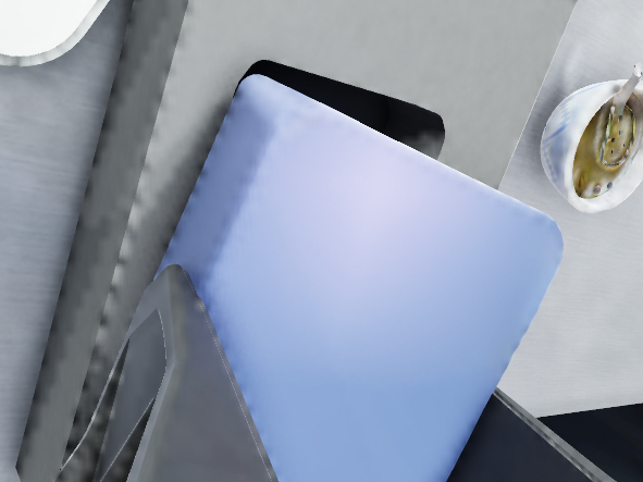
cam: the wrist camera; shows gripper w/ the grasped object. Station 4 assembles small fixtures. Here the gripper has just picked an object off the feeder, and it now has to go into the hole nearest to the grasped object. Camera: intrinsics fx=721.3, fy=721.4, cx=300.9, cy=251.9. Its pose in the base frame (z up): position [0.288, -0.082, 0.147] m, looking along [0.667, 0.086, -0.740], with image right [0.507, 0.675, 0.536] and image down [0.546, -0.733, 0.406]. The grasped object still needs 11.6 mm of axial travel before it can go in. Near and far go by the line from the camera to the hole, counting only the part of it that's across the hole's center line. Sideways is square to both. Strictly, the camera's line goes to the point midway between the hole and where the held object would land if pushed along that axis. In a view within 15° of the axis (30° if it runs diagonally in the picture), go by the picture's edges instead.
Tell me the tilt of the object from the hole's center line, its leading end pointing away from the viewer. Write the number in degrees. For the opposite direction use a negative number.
16
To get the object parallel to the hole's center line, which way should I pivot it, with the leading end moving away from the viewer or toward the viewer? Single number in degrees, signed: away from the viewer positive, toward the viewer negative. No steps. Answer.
-16
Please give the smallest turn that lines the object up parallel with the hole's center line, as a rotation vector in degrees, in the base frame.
[-3, 15, 0]
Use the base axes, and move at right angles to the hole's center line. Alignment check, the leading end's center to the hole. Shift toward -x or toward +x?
+x
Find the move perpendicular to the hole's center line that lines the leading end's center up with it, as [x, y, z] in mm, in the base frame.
[5.9, 9.7, 0.0]
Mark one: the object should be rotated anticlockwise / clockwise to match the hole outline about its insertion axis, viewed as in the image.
anticlockwise
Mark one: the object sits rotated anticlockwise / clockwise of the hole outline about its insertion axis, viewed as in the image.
clockwise
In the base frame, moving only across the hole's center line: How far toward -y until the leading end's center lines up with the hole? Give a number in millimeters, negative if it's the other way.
-9.7
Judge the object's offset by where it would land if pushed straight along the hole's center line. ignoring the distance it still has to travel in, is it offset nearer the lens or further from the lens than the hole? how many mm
nearer the lens, 6.9 mm
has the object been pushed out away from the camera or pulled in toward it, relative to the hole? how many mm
pulled in toward the camera, 6.9 mm
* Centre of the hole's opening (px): (306, 249)
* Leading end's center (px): (290, 290)
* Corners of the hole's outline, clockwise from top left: (246, 51), (454, 116), (348, 388), (143, 395)
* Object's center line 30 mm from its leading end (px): (348, 348)
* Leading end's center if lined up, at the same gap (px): (335, 270)
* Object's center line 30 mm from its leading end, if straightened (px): (379, 364)
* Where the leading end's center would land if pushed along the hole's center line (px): (263, 266)
